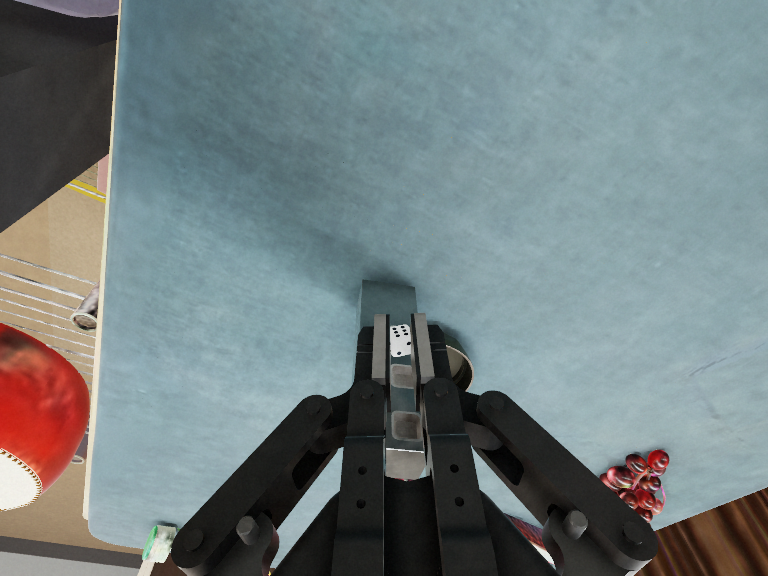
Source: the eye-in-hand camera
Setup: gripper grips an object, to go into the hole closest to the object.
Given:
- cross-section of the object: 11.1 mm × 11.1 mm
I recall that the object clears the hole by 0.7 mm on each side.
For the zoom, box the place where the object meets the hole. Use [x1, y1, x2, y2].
[320, 290, 430, 400]
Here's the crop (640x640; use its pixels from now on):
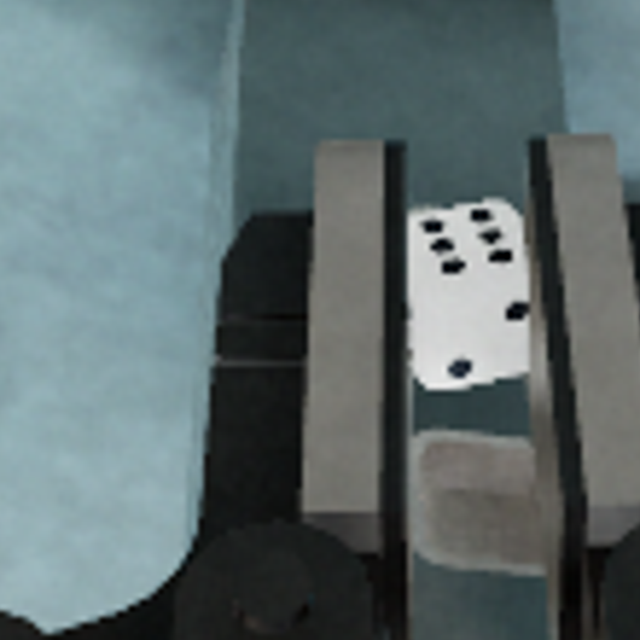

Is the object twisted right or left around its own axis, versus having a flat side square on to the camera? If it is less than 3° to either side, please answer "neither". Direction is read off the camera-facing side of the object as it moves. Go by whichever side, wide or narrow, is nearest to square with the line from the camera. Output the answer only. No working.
Right

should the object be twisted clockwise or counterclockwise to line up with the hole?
clockwise

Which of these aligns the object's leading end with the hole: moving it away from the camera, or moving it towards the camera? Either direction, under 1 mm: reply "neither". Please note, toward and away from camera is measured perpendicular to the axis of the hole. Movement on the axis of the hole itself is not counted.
Away

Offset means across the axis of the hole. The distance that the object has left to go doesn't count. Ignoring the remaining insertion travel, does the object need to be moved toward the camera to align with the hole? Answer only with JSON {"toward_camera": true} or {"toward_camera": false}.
{"toward_camera": false}

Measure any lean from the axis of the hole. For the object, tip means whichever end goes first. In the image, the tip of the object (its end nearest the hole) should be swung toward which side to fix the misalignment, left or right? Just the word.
left

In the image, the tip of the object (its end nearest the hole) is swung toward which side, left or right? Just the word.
right

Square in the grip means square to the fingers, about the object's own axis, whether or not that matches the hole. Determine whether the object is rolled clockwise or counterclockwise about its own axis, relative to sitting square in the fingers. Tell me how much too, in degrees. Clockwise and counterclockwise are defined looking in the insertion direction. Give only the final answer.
Counterclockwise, 15.3°

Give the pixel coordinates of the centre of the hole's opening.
(491, 501)

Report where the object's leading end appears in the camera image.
(468, 347)

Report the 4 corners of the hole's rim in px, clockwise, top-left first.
(420, 436), (555, 452), (565, 568), (423, 553)

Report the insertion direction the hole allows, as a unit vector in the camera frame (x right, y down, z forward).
[-0.19, 0.75, 0.63]

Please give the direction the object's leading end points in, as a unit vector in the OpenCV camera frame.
[0.03, 0.83, 0.55]

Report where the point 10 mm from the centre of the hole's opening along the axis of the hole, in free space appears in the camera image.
(517, 429)

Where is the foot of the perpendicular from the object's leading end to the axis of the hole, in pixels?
(551, 335)

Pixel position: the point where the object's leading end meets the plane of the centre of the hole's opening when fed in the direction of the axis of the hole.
(413, 514)
